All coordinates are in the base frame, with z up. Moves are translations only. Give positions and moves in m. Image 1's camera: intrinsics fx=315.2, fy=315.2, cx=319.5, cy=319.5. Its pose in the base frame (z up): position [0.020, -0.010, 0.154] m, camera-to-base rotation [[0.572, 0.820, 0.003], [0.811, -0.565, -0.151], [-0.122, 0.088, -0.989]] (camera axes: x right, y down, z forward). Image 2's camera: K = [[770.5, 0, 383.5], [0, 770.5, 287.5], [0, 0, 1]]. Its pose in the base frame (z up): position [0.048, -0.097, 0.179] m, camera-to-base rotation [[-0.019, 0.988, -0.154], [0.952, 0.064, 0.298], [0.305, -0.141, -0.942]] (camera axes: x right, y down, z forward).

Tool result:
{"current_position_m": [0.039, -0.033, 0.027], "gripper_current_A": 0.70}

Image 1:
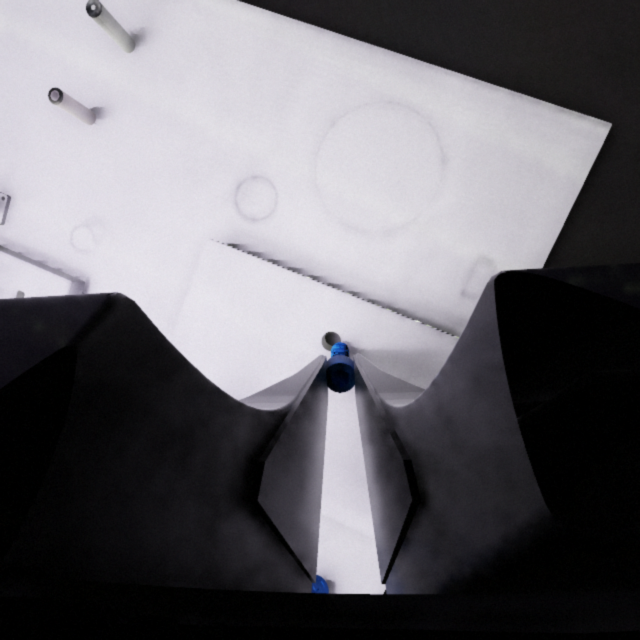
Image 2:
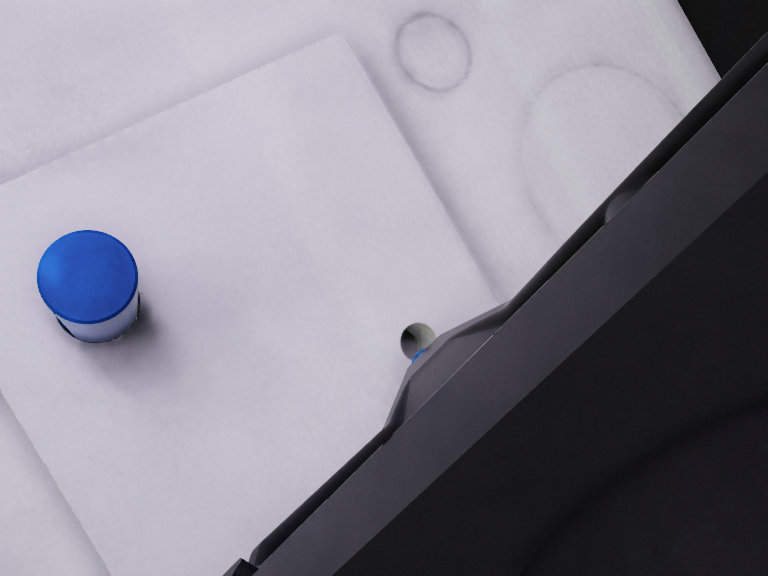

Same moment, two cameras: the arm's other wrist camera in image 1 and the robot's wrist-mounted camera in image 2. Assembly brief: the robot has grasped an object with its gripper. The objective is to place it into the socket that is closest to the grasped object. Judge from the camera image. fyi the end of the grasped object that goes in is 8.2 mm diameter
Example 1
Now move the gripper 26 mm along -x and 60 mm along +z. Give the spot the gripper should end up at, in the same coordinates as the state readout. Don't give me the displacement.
[0.013, -0.033, 0.087]

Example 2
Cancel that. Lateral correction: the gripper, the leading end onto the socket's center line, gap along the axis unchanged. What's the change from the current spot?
[-0.005, -0.001, 0.000]

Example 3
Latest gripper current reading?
0.70 A
